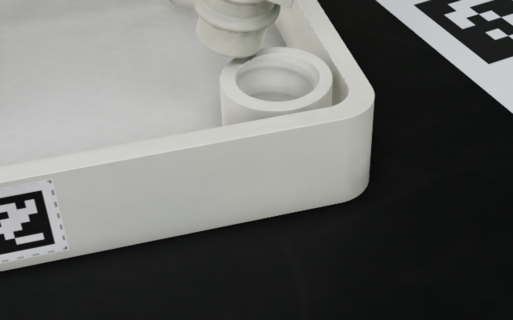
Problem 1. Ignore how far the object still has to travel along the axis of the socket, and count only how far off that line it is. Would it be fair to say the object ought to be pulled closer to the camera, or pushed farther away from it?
pulled
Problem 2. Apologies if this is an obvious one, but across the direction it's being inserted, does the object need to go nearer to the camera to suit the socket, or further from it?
nearer
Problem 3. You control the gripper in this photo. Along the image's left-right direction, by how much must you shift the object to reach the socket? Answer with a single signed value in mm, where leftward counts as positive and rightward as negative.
-14 mm
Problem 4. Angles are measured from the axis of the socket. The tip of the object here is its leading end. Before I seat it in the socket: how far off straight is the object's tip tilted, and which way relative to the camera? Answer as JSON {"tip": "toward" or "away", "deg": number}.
{"tip": "away", "deg": 4}
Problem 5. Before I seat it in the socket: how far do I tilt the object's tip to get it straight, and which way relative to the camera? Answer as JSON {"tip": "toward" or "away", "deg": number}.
{"tip": "toward", "deg": 4}
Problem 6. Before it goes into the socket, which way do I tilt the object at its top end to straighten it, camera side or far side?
Far side
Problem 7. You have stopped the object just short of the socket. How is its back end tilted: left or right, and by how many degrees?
Right, 16°
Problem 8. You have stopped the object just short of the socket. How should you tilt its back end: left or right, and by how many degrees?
Left, 16°
